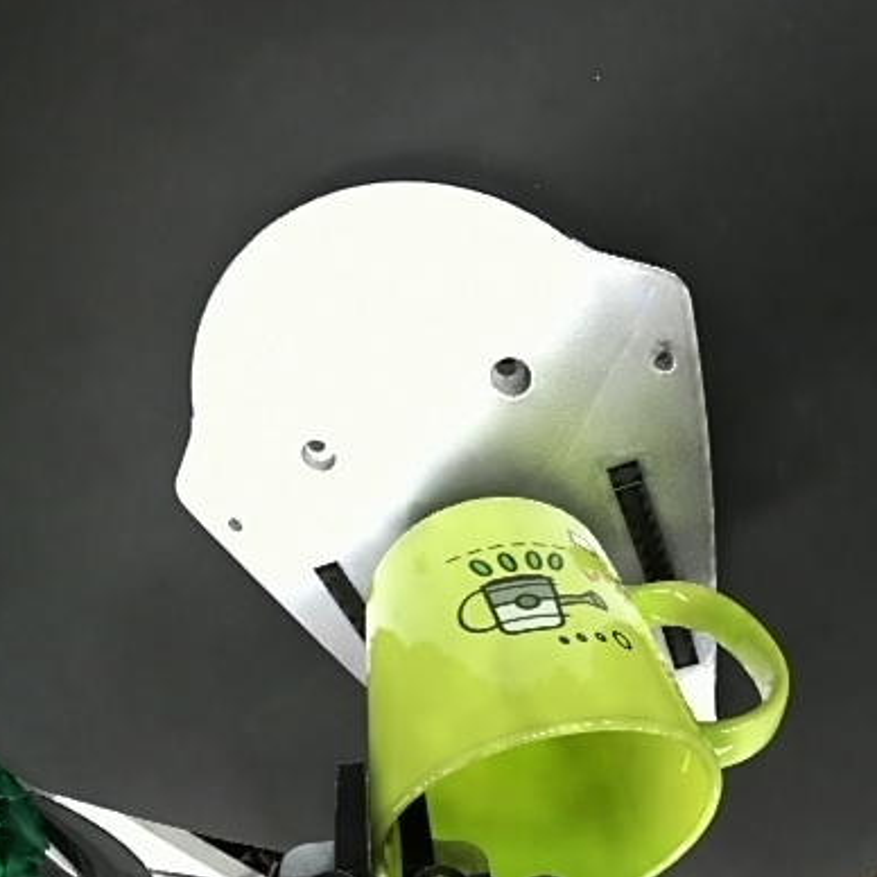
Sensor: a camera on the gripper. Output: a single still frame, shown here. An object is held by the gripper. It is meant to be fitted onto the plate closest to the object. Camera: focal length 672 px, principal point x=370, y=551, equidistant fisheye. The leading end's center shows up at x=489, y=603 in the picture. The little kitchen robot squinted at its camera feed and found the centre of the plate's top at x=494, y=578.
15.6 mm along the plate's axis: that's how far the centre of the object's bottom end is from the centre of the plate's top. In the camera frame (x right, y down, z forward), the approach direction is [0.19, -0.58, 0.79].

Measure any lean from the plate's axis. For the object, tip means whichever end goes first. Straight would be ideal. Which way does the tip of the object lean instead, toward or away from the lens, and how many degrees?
Away from the lens, 4°

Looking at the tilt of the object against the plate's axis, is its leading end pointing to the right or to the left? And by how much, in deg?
Left, 13°

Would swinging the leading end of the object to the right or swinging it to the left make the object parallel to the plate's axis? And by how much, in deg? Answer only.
Right, 13°
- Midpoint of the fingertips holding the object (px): x=380, y=791
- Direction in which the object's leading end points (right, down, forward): [-0.03, -0.53, 0.85]
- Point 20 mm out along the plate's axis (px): x=491, y=615
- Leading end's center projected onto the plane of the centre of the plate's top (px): x=491, y=575
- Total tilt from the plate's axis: 13°
